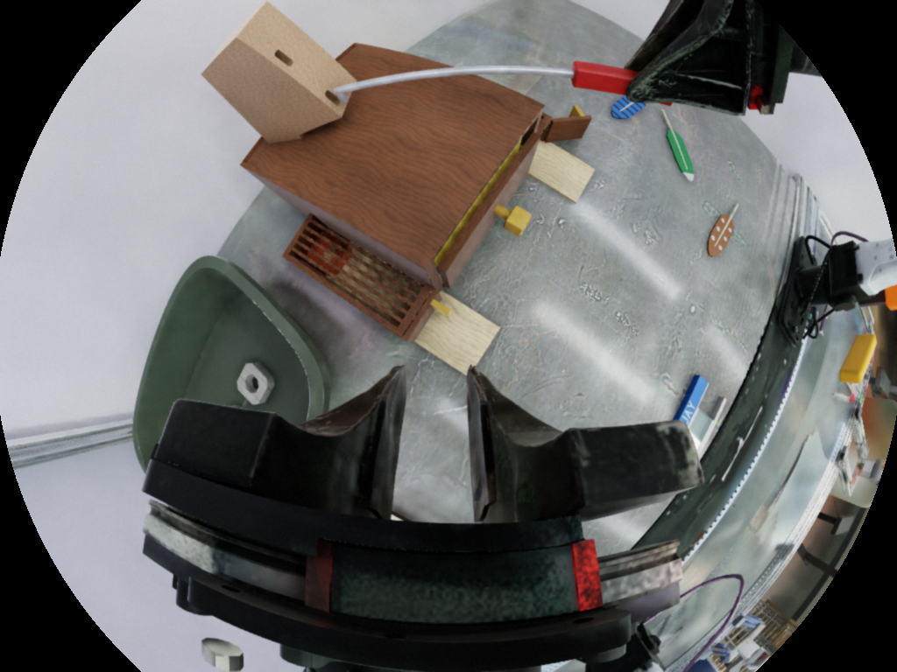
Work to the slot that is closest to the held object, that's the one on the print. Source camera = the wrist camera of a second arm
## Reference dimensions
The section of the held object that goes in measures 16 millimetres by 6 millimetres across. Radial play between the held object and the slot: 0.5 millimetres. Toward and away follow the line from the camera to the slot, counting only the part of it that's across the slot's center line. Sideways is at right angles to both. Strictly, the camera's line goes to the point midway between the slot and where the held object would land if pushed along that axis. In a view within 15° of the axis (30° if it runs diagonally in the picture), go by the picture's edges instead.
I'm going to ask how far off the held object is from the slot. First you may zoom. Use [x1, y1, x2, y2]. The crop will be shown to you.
[310, 50, 410, 150]
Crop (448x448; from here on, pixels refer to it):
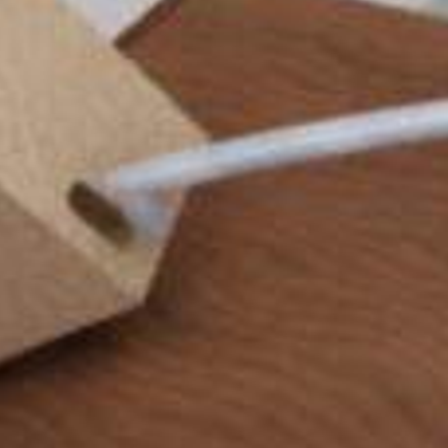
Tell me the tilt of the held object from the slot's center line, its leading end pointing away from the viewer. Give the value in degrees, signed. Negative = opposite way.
-11
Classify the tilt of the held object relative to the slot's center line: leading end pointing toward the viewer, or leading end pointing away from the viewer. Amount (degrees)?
Toward, 11 degrees
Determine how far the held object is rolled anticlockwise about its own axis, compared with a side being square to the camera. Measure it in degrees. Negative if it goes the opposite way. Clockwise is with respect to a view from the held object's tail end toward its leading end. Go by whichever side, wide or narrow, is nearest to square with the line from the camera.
+35
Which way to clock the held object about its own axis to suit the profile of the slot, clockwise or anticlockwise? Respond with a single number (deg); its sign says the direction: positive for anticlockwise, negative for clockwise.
+5
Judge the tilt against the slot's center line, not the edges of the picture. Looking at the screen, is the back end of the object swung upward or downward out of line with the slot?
downward
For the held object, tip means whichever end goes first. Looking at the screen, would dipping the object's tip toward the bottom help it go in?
Yes
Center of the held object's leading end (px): (123, 206)
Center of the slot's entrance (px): (101, 216)
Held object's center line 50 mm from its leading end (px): (402, 149)
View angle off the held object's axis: 62 degrees
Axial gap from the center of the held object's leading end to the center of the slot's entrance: 5 mm
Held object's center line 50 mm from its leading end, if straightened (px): (367, 116)
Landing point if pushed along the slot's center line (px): (101, 216)
